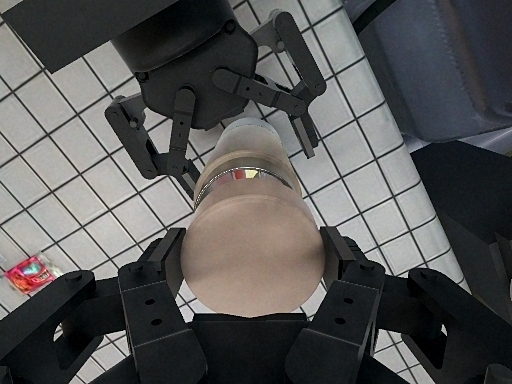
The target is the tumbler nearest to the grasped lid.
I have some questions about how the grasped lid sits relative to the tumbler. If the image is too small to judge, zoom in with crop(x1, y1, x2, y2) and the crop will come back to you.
crop(150, 110, 380, 340)
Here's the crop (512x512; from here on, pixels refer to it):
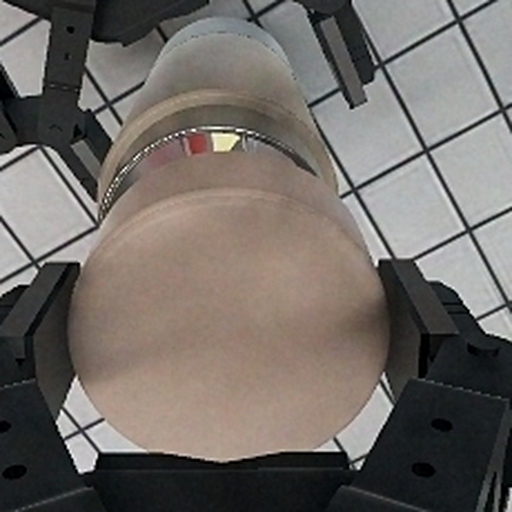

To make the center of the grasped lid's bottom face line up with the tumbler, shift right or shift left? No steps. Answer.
left

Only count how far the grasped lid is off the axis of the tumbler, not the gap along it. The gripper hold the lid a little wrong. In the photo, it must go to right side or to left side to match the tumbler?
Left side

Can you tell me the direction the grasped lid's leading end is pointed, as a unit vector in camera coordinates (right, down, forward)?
[0.00, -0.34, 0.94]

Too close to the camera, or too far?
Too far.

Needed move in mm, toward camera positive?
6.8 mm

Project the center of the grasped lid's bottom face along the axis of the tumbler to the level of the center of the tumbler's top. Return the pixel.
[229, 267]

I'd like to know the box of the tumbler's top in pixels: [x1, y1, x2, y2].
[96, 124, 337, 345]

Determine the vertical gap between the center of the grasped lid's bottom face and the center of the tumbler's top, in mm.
7.8 mm

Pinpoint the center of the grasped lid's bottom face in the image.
[230, 282]

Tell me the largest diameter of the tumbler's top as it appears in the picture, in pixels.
241 px

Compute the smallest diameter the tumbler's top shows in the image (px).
219 px

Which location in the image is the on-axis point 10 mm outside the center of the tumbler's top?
[216, 260]

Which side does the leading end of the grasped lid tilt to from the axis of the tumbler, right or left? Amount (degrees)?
right, 1°

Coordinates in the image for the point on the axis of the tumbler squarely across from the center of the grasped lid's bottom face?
[216, 255]

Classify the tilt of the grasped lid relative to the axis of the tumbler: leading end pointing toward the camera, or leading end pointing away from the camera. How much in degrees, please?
0°

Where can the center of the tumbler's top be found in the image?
[217, 241]
